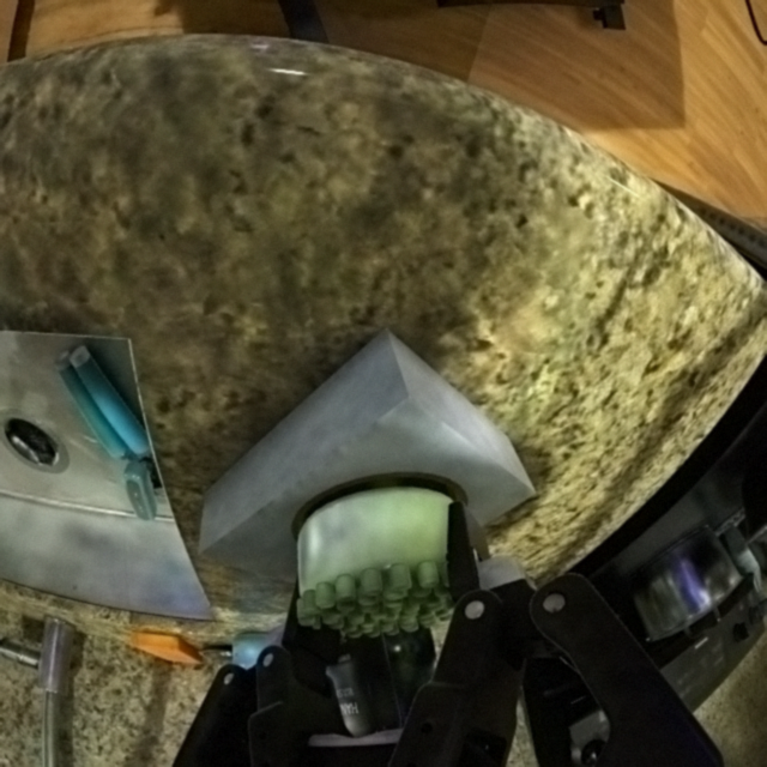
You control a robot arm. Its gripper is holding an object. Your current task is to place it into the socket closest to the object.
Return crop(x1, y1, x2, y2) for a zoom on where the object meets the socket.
crop(250, 360, 570, 680)
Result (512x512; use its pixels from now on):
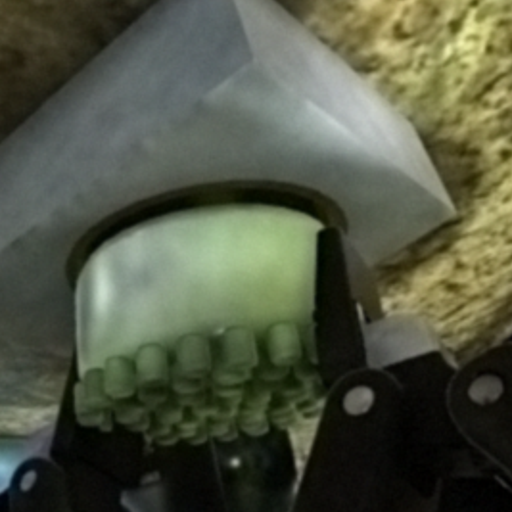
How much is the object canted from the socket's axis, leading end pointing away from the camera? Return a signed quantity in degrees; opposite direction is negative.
0.3
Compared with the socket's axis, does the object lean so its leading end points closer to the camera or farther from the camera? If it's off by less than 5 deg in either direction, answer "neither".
neither
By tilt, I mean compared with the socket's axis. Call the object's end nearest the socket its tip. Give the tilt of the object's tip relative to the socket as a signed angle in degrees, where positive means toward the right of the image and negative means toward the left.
+1.7°
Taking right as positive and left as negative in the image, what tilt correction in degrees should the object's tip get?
-1.7°
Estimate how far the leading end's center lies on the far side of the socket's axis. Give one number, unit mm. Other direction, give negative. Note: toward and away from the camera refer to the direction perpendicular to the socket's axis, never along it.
-2.5
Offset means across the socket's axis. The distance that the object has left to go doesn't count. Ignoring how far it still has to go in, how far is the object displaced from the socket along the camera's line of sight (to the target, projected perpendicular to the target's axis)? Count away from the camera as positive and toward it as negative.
-2.5 mm
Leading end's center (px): [209, 270]
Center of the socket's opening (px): [210, 265]
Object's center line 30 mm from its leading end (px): [230, 391]
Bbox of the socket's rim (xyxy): [78, 188, 336, 319]
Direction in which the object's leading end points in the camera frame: [-0.15, -0.64, 0.76]
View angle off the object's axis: 62.3 deg
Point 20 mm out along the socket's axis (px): [225, 341]
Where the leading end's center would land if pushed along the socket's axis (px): [207, 260]
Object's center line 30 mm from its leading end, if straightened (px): [234, 390]
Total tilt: 1.8 deg
